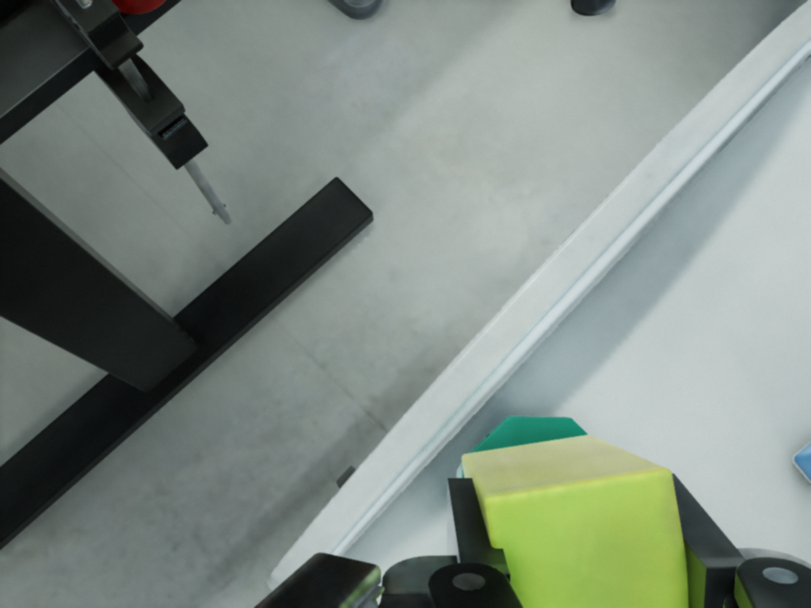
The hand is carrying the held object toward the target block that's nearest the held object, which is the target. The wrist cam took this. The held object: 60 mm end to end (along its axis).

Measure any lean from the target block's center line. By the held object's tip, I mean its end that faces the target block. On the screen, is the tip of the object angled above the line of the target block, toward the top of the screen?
Yes
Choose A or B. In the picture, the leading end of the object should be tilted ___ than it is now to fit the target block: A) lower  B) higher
A
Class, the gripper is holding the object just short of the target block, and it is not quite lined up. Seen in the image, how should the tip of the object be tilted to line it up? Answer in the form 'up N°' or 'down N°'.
down 11°
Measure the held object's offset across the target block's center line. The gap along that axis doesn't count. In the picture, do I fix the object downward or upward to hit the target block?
Fix it upward in the picture.
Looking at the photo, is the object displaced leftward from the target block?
Yes
